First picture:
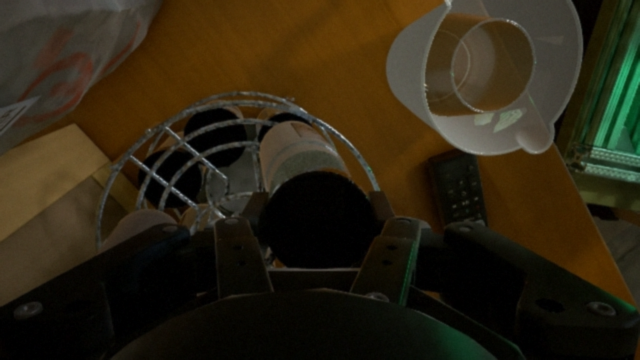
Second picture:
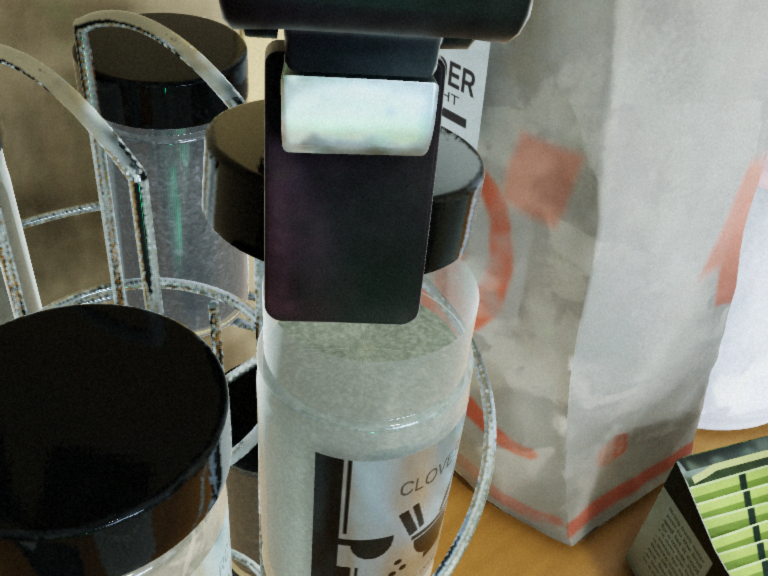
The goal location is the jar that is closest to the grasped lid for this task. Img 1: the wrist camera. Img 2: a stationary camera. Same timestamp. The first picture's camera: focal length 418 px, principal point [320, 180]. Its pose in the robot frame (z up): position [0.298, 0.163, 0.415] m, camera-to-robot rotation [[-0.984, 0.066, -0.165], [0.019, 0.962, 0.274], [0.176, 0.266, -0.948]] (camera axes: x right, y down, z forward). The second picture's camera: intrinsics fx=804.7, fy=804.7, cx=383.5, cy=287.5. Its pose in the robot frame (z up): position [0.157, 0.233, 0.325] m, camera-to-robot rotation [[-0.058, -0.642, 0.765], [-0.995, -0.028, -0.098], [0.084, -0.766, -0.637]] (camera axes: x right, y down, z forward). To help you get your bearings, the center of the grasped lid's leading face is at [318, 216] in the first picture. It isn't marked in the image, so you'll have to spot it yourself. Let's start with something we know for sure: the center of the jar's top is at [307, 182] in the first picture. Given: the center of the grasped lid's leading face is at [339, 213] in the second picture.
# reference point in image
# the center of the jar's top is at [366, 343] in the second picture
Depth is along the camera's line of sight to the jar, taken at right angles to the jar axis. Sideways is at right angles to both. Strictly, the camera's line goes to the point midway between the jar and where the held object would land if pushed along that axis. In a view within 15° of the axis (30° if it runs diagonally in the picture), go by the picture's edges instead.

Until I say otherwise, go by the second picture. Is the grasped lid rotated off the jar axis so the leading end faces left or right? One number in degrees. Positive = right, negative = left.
-3
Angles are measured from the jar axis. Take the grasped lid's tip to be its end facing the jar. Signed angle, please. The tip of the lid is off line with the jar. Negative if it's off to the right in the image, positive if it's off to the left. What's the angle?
3°
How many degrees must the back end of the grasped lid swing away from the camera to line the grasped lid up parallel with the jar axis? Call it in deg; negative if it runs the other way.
-9
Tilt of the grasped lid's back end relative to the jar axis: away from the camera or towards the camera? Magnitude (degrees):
9° away
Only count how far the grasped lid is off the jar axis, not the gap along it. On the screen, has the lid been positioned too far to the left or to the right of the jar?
It has been positioned too far to the left.
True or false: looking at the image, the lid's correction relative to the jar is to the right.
True
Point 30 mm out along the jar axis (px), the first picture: [317, 201]
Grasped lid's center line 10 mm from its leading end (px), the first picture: [319, 224]
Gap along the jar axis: 30.2 mm
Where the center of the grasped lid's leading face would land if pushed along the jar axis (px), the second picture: [331, 342]
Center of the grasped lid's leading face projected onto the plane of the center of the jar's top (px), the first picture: [308, 195]
